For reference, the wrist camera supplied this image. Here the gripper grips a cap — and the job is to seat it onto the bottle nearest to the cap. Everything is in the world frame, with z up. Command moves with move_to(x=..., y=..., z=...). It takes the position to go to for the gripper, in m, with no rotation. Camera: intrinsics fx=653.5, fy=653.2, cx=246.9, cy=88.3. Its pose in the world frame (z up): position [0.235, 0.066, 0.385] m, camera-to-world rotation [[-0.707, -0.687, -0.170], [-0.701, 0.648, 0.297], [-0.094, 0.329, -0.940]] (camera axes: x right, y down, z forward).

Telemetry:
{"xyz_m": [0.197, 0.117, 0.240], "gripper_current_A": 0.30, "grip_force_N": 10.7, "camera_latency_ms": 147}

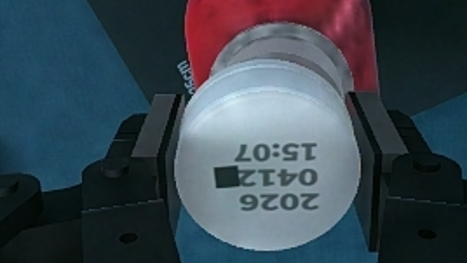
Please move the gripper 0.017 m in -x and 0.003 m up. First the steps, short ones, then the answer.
Now at [0.197, 0.117, 0.240]
Move by [-0.017, 0.000, 0.003]
x: 0.197 - 0.017 = 0.180
y: 0.117 + 0.000 = 0.117
z: 0.240 + 0.003 = 0.243
Answer: move_to(x=0.180, y=0.117, z=0.243)

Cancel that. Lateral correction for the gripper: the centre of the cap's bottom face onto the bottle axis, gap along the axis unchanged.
move_to(x=0.196, y=0.115, z=0.240)

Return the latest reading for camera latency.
147 ms
